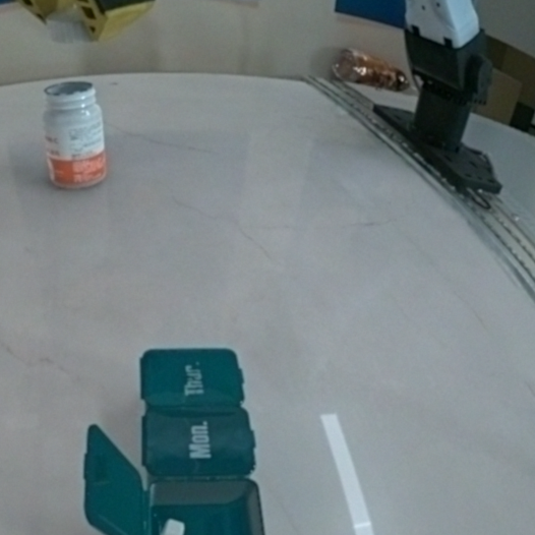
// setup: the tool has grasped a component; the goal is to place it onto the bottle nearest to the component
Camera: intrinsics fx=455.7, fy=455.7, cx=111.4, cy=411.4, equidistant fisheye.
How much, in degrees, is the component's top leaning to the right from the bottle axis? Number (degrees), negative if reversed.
0
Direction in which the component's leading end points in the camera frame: [0.03, 0.43, 0.90]
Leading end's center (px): (81, 34)
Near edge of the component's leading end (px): (83, 43)
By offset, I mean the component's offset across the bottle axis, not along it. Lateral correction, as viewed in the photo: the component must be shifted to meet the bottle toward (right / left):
Left
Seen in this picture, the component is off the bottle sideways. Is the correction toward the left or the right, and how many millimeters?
Toward the left, 12.0 mm
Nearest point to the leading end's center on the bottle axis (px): (62, 32)
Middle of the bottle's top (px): (68, 87)
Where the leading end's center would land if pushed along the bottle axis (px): (86, 92)
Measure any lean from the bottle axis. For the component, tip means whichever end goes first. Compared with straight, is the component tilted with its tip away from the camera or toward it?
It's tilted with its tip away from the camera.
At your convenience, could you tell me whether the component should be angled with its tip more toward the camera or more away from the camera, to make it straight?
Toward
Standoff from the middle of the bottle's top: 42.8 mm
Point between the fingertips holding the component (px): (82, 36)
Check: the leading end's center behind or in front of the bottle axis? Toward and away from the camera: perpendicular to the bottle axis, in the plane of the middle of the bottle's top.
In front
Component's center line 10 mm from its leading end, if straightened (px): (80, 20)
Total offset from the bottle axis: 24.2 mm
